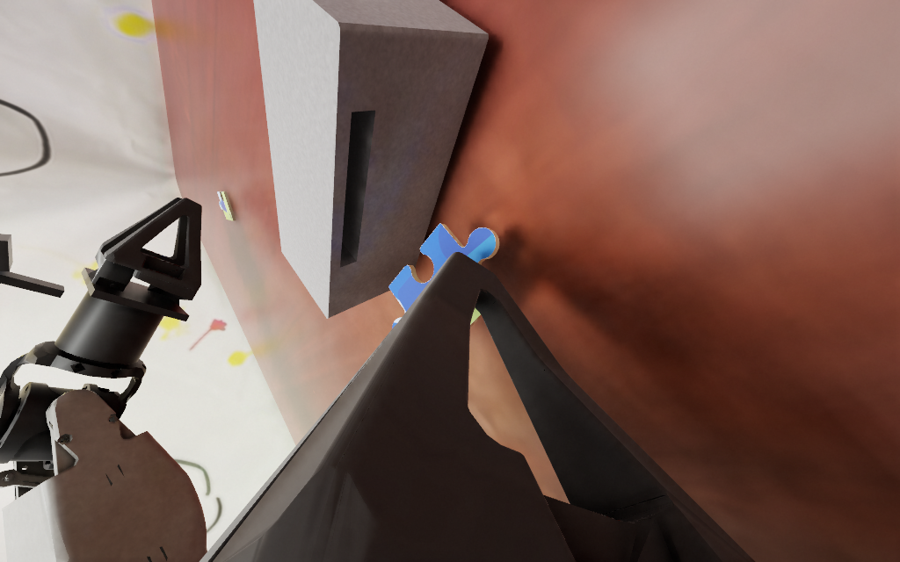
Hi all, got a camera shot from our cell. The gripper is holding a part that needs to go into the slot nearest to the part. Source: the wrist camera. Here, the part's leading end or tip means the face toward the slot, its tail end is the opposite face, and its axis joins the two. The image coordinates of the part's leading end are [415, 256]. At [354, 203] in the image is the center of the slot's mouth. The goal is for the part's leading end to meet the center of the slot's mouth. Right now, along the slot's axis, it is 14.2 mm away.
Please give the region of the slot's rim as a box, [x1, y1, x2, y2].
[340, 110, 375, 267]
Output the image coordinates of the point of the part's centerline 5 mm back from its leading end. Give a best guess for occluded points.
[423, 267]
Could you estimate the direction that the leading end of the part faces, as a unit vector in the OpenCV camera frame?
[-0.58, -0.74, 0.35]
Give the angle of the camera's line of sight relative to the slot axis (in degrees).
50°
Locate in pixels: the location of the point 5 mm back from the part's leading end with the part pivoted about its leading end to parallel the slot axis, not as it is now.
[424, 267]
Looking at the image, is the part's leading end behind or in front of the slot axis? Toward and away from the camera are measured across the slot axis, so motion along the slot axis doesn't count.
Behind
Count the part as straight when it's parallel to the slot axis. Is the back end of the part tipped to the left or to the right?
left
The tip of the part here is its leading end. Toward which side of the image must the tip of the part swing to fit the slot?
Left
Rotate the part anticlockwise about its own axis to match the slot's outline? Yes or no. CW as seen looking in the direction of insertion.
Yes
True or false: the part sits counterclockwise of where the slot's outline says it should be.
False.
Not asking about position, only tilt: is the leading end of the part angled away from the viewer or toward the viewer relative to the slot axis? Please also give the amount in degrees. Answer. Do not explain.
0°
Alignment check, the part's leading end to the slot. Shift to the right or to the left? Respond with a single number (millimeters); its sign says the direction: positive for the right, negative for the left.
-3.3
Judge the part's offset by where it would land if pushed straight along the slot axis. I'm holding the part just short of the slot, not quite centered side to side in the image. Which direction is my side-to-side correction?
Leftward.
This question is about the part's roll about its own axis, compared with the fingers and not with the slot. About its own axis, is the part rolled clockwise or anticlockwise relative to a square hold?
Clockwise
